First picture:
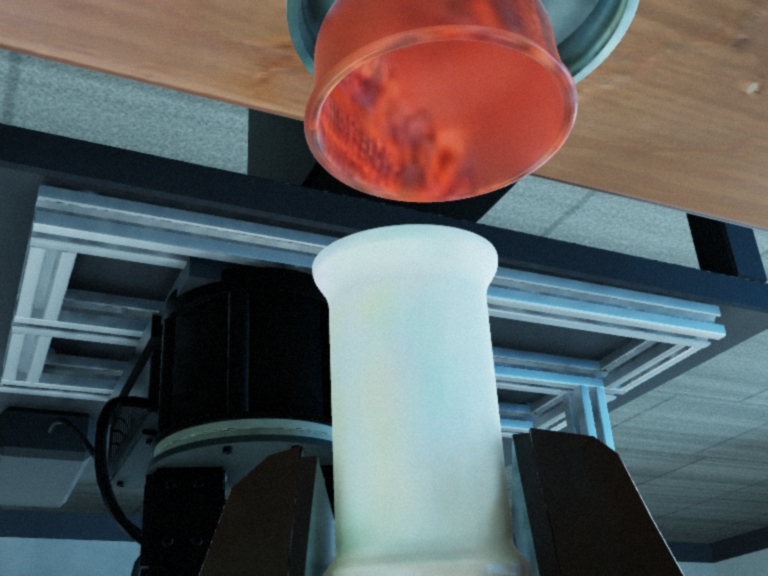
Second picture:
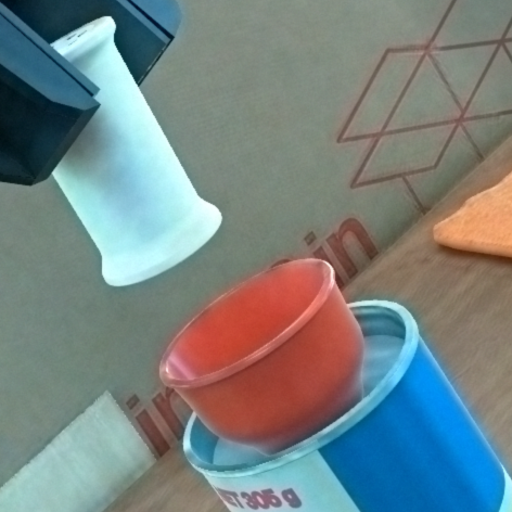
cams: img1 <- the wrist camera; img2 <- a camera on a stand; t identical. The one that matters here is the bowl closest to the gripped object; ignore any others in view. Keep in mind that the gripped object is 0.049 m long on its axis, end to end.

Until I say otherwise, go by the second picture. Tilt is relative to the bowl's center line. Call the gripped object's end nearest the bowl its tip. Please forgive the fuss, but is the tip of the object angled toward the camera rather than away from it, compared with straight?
No
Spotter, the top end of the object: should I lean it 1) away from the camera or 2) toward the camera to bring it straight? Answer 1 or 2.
1
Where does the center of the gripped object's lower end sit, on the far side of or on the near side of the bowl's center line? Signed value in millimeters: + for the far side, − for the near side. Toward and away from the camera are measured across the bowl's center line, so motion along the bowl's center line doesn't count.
-5.8
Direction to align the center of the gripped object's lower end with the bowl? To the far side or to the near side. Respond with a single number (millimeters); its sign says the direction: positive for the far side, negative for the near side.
5.8
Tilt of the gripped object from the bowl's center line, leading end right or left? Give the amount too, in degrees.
left, 4°
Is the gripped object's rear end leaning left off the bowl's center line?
no
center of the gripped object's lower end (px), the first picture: (404, 263)
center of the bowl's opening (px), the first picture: (440, 129)
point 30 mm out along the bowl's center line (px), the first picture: (457, 282)
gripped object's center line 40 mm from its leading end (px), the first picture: (422, 521)
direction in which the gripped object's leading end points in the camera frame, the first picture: [-0.05, -0.93, 0.37]
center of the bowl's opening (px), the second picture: (241, 318)
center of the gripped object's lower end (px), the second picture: (163, 248)
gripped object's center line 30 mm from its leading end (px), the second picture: (95, 132)
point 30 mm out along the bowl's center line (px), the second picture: (170, 215)
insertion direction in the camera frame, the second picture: [0.58, 0.78, 0.25]
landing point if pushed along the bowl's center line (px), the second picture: (226, 339)
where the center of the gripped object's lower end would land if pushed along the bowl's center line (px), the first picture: (394, 131)
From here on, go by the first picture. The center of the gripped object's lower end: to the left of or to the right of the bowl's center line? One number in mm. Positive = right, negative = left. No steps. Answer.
-8.0
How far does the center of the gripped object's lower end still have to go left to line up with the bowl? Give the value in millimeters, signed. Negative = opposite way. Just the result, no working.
-8.0
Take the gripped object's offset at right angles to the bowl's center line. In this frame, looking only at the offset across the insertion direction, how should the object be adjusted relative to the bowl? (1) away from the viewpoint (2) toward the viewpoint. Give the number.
1
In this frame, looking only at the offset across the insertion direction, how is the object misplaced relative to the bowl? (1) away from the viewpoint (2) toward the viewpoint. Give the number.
2
